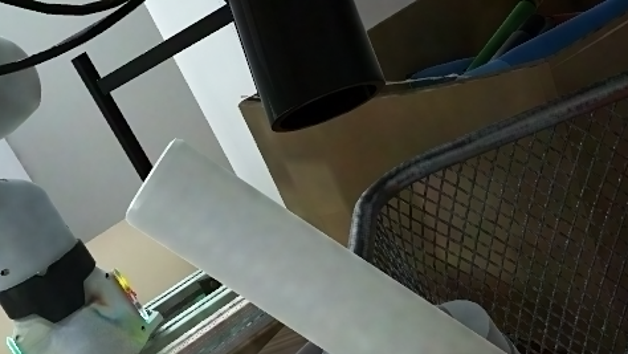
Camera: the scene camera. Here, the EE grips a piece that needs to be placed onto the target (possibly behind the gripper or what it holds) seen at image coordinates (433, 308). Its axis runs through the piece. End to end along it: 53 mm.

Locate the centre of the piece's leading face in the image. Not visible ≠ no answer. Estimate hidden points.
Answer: (327, 108)
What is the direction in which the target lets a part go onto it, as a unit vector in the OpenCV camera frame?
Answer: [0.46, 0.82, 0.35]
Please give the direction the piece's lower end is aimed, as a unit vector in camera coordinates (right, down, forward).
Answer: [0.33, 0.94, -0.04]
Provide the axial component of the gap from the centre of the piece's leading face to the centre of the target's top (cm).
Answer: 3.94 cm
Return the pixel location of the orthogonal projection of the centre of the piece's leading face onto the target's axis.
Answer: (343, 99)
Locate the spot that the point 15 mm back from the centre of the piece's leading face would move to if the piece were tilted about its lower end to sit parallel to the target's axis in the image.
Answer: (286, 14)
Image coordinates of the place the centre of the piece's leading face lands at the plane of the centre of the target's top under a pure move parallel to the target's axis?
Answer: (420, 315)
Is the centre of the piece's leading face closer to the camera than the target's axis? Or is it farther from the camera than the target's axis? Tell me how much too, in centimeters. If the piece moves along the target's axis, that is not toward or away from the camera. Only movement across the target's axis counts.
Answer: closer, 0.06 cm
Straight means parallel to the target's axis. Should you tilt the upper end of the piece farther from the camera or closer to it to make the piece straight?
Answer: closer
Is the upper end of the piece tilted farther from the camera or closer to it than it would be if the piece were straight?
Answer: farther
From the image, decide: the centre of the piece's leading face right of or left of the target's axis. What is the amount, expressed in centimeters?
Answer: left, 0.26 cm
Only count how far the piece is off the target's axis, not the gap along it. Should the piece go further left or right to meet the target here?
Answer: right
